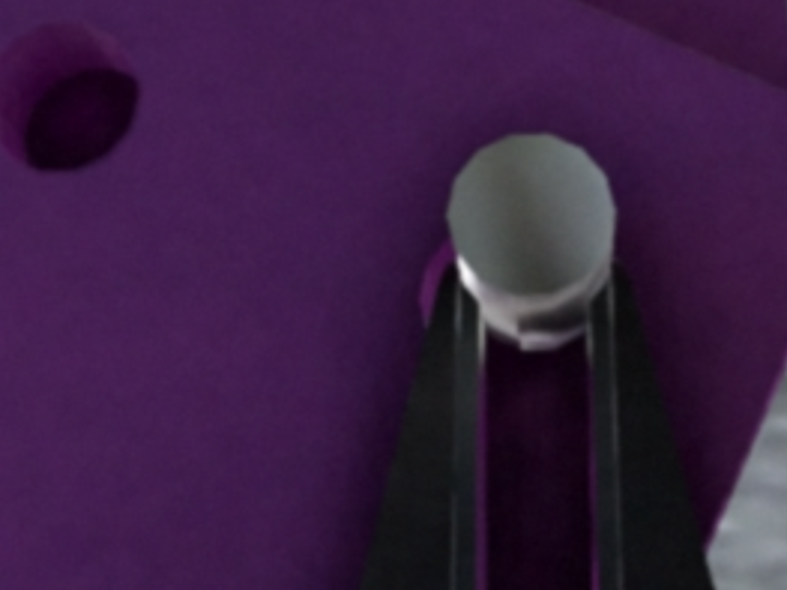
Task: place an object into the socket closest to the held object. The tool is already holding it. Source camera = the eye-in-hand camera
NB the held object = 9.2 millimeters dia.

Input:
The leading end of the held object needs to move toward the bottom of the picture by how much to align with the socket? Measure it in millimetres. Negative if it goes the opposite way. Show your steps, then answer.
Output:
Leading end at x=536, y=278, socket at x=501, y=297
Gap along the axis ≈ 1.6 mm
Pushed straight in, it lands at x=536, y=282
Its miss has a component of 14.4 px toward the top of the picture
Scale that way ≈ 15.57 px/mm
Offset = 14.4 / 15.57 = 0.9 mm
Answer: 0.9
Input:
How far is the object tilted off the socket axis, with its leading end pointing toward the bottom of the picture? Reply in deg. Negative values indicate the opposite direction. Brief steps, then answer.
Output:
Leading end at x=536, y=278
10 mm back along its center line: x=533, y=244
If it were straight, that would be at x=536, y=245
The difference has a component of 1.2 px toward the top of the picture
At about 17.01 px/mm, that's 1.2 / 17.01 = 0.1 mm
Its tail end leans asin(0.1 / 10) = 1° that way, so its leading end points toward the bottom of the picture
Answer: 1
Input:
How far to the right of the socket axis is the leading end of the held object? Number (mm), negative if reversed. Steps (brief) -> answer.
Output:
Leading end at x=536, y=278, socket at x=501, y=297
Gap along the axis ≈ 1.6 mm
Pushed straight in, it lands at x=536, y=282
Its miss has a component of 35.4 px to the right
Scale that way ≈ 15.76 px/mm
Offset = 35.4 / 15.76 = 2.2 mm
Answer: 2.2
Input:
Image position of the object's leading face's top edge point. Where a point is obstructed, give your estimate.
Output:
x=535, y=207
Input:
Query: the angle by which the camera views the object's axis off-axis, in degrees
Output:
11 deg
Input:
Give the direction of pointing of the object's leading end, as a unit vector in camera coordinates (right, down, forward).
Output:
[0.04, 0.28, 0.96]
